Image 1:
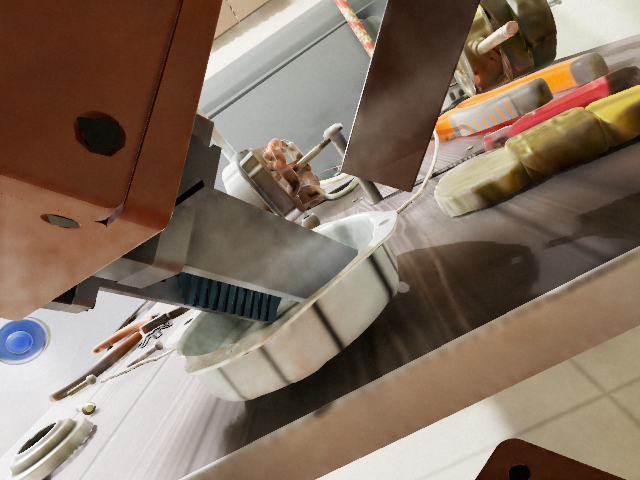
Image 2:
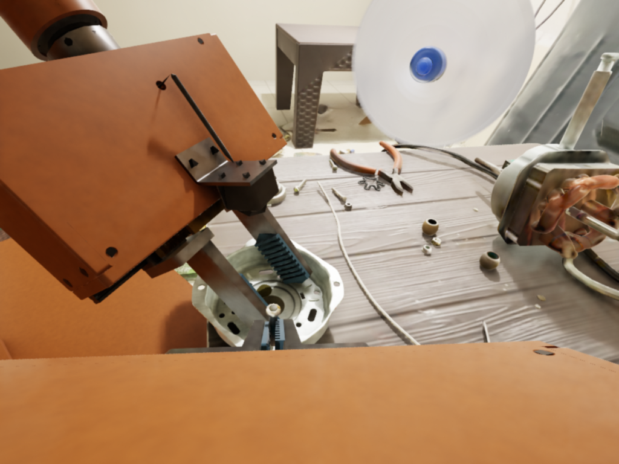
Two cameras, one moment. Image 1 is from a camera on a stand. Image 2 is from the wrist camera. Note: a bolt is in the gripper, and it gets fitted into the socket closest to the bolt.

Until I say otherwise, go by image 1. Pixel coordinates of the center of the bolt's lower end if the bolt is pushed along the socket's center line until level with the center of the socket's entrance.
[388, 218]
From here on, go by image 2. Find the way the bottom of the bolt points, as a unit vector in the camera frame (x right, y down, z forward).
[-0.06, 0.80, 0.59]
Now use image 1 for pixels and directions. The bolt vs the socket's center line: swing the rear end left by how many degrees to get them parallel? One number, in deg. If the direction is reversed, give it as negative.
-3
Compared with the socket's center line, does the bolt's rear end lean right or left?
Left
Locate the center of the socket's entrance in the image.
[384, 222]
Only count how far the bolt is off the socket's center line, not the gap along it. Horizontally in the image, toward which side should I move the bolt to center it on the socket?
The left.
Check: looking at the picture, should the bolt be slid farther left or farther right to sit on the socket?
Farther left
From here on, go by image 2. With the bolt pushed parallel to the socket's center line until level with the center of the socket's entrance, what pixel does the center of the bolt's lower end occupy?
[273, 350]
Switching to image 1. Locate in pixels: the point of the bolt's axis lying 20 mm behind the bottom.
[347, 153]
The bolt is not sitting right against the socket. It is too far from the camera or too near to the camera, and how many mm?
Too far from the camera, by 2.4 mm.
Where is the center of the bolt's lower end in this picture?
[378, 201]
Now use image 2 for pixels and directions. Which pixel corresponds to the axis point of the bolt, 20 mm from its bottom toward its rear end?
[273, 321]
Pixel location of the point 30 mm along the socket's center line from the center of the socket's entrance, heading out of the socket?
[267, 316]
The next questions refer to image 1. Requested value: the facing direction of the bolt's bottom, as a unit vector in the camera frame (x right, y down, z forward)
[0.56, 0.80, 0.19]
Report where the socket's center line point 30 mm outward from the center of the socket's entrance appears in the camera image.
[340, 146]
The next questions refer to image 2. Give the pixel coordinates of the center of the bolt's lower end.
[273, 343]
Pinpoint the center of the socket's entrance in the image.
[269, 348]
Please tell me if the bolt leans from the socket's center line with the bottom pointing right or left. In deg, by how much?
0°
